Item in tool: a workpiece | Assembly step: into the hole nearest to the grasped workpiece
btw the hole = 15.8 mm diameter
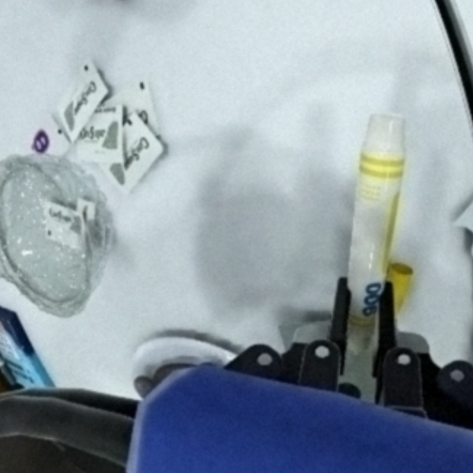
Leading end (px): (356, 353)
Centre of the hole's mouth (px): (347, 393)
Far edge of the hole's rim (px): (349, 383)
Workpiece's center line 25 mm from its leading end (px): (361, 317)
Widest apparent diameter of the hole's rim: 28 px
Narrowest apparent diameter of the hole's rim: 21 px
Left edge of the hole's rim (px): (333, 389)
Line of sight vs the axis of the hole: 40 deg
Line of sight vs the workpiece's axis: 40 deg
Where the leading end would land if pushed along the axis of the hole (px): (346, 392)

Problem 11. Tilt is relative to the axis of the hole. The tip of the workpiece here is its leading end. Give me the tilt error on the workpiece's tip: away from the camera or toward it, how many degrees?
Away from the camera, 6°

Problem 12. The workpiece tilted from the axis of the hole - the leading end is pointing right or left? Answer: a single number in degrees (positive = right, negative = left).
+4

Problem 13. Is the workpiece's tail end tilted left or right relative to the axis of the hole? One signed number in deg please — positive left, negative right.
+4
